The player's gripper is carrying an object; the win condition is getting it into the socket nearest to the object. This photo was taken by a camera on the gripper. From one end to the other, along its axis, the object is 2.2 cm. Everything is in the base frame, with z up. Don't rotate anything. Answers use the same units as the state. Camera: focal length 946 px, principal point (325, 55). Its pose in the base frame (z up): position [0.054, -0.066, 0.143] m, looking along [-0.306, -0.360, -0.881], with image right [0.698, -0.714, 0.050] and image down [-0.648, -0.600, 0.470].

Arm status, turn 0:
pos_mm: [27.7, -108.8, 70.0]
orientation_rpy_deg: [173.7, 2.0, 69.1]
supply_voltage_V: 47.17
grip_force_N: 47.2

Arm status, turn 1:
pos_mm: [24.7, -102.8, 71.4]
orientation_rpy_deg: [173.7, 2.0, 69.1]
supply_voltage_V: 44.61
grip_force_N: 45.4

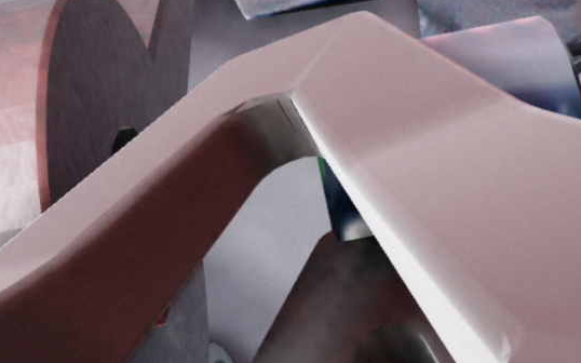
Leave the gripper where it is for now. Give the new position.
[24.7, -102.8, 71.4]
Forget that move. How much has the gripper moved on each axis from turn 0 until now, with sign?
[-3.0, 6.0, 1.4]
